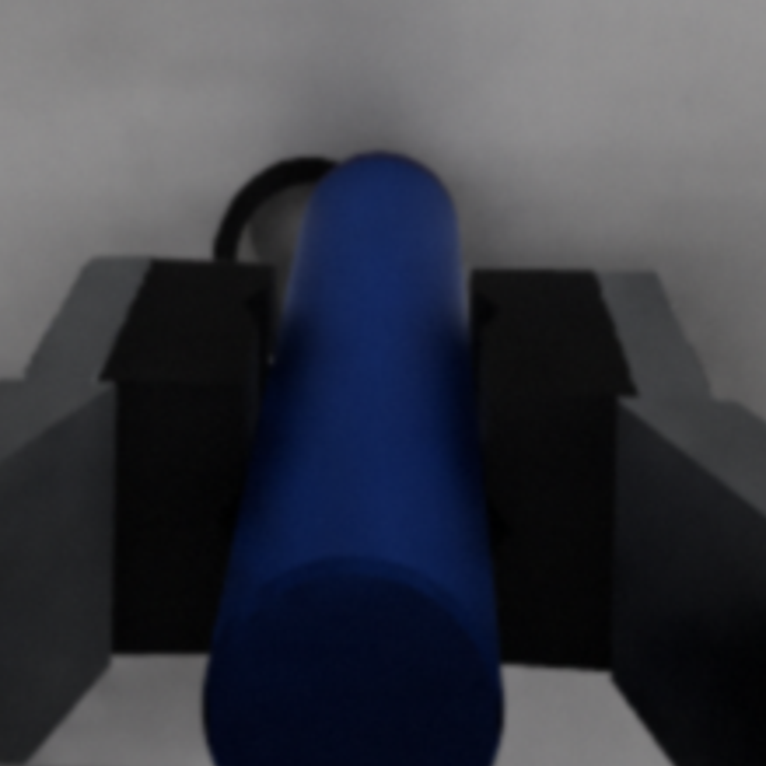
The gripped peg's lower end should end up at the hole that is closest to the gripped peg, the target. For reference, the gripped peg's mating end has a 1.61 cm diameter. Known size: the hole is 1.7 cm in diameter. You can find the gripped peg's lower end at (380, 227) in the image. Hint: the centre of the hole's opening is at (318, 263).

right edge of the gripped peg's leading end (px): (458, 237)
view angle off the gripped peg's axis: 26.9°
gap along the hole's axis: 1.5 mm
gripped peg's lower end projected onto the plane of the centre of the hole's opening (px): (380, 220)
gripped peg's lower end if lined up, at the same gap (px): (317, 271)

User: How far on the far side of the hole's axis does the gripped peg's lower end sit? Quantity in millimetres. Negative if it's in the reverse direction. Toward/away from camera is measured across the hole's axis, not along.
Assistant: -5.3

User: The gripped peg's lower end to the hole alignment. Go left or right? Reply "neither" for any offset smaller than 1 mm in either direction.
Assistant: left
